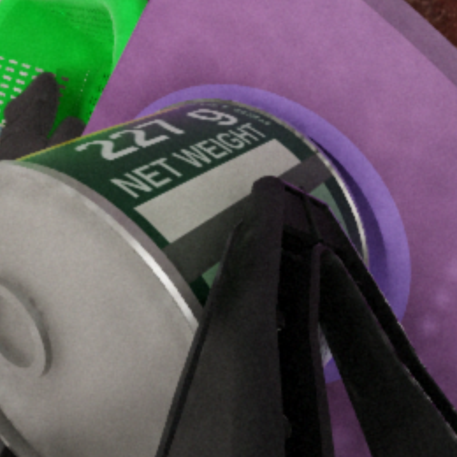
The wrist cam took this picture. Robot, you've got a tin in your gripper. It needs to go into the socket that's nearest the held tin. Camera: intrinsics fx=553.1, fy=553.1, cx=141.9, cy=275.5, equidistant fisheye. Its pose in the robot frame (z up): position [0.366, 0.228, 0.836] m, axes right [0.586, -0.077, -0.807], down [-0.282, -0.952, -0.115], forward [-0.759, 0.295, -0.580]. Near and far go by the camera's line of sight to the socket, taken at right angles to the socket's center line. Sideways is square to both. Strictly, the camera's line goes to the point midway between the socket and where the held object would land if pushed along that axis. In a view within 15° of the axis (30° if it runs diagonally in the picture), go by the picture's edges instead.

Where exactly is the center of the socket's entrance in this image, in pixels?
(240, 253)
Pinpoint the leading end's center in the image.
(224, 248)
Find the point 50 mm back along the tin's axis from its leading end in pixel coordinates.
(85, 348)
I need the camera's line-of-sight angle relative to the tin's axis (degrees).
39°
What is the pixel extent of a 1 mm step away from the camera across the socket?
2.8
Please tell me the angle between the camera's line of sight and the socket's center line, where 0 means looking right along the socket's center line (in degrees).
41°
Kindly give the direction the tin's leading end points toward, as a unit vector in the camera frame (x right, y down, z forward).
[0.61, -0.40, 0.68]
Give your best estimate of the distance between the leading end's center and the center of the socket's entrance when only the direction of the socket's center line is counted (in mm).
8.7 mm
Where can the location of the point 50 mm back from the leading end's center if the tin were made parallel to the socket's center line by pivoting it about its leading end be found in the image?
(96, 375)
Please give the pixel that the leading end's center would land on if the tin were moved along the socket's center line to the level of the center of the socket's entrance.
(240, 232)
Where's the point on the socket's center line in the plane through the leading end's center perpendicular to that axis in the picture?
(225, 269)
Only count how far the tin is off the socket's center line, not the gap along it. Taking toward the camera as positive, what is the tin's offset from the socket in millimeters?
5.1 mm
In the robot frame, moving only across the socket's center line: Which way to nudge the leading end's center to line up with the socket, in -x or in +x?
-x
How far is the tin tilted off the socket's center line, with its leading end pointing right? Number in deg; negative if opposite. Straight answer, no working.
5
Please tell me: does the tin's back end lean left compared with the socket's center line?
yes
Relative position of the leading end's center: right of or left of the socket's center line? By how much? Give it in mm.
left, 3.8 mm
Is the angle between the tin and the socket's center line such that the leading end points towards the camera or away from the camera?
away
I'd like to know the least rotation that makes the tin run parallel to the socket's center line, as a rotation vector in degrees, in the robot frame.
[6, -2, -2]
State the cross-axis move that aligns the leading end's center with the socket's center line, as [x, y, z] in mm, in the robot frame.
[-3.8, -4.0, -3.2]
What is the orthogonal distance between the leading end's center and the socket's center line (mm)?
6.3 mm
